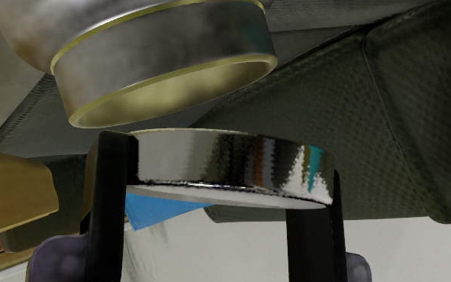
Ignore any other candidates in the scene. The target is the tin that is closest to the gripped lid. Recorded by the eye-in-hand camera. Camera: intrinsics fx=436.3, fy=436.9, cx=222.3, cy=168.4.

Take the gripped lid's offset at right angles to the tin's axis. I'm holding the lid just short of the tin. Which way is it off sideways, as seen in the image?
Right.
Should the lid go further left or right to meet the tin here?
left
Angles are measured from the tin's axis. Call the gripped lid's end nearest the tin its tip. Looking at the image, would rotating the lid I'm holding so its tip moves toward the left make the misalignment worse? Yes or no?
No
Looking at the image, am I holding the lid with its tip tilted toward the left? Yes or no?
No
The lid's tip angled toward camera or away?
away
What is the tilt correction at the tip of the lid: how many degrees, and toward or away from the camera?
9° toward the camera
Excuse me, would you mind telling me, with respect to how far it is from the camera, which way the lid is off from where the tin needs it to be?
Too far from the camera
